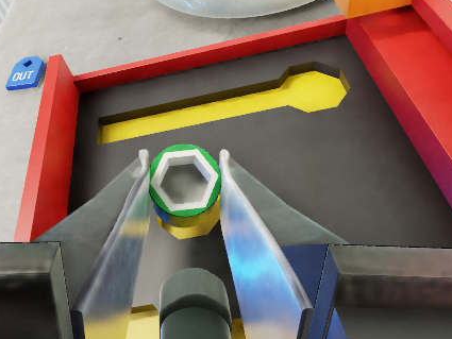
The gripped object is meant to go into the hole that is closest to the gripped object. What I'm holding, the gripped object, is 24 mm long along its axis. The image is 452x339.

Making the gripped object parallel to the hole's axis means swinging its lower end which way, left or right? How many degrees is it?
Right, 5 degrees
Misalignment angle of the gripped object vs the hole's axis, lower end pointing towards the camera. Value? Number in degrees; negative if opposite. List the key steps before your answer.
If it were straight, the gripped object would be seen about 32° from end-on
It's seen about 11° from end-on
Its upper end leans 32 - 11 = 21° closer to the camera, so its lower end points farther from the camera
Answer: -21
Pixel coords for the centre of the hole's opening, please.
x=189, y=206
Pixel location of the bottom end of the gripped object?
x=183, y=195
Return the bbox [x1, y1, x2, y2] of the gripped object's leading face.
[151, 165, 214, 228]
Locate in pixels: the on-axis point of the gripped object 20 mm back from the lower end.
x=184, y=182
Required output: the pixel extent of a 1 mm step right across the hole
2.8
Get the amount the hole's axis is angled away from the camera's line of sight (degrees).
31 degrees
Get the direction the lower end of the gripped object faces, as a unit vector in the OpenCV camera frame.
[0.00, 0.37, 0.93]
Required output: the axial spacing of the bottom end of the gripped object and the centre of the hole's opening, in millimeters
8.2 mm
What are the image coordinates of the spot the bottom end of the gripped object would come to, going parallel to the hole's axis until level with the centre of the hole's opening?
x=187, y=207
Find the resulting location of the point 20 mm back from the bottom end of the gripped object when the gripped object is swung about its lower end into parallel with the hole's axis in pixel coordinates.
x=170, y=163
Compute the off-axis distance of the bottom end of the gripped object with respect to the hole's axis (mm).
0.8 mm
